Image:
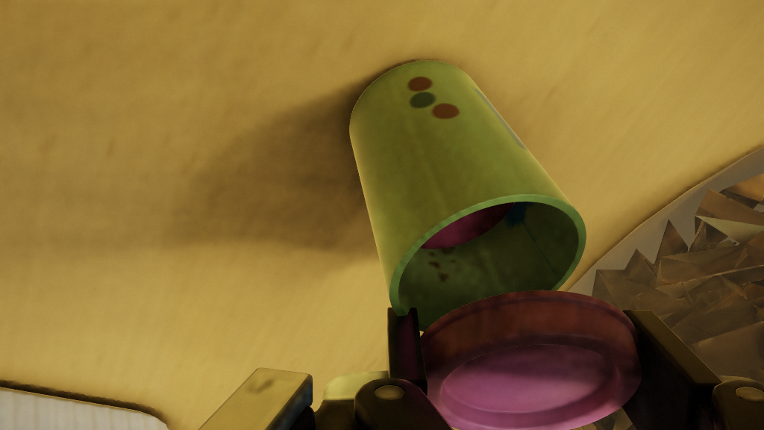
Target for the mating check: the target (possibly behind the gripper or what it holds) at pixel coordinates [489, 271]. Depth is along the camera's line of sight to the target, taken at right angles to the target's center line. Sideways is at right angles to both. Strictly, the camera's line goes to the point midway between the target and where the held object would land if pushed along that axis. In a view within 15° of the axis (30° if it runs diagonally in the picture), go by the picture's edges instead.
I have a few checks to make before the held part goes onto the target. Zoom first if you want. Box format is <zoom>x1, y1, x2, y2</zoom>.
<zoom>310, 50, 690, 430</zoom>
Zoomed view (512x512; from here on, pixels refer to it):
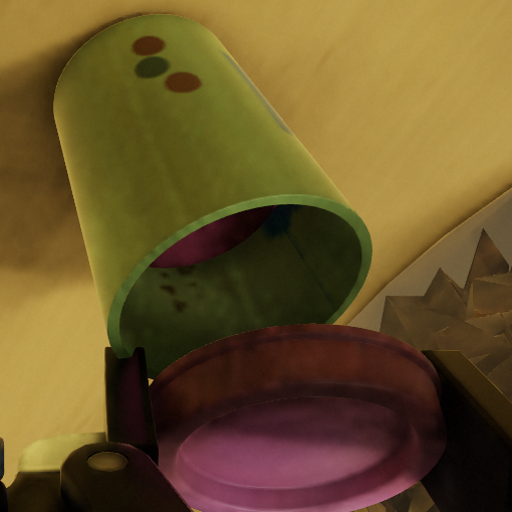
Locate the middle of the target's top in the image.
(242, 298)
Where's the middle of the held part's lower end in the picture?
(287, 408)
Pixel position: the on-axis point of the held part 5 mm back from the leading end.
(291, 435)
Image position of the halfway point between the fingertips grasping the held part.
(276, 397)
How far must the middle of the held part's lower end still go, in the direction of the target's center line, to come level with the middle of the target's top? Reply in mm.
11.5 mm
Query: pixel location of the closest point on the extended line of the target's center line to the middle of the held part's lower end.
(270, 355)
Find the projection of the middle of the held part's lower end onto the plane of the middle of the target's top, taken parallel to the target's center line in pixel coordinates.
(260, 353)
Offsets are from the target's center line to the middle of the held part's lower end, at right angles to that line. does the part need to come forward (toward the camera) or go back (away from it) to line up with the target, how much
forward, 17.4 mm
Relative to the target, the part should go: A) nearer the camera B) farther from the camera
A
